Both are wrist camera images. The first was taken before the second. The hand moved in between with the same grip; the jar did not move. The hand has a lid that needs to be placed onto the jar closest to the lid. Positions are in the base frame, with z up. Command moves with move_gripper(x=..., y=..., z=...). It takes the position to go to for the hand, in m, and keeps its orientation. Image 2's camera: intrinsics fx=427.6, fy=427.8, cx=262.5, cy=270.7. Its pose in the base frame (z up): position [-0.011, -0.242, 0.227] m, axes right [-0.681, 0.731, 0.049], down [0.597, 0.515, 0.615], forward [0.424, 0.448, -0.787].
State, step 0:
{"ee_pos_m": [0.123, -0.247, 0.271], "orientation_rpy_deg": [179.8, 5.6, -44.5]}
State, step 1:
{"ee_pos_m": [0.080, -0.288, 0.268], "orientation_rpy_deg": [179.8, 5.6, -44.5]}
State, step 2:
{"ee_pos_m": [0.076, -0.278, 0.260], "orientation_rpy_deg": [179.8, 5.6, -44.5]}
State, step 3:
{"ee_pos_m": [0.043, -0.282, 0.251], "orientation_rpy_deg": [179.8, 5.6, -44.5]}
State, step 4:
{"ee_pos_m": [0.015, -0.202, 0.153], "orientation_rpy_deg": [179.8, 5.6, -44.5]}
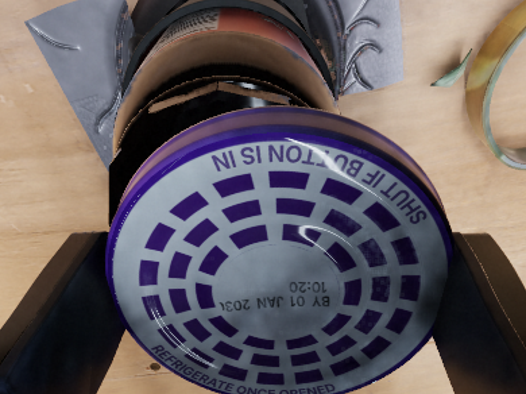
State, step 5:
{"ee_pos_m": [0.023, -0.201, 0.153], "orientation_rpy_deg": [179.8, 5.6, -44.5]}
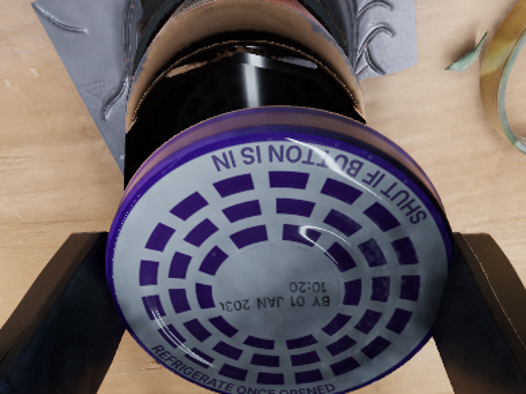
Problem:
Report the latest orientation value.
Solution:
[179.8, 5.6, -44.5]
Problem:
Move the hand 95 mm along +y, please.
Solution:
move_gripper(x=0.023, y=-0.106, z=0.153)
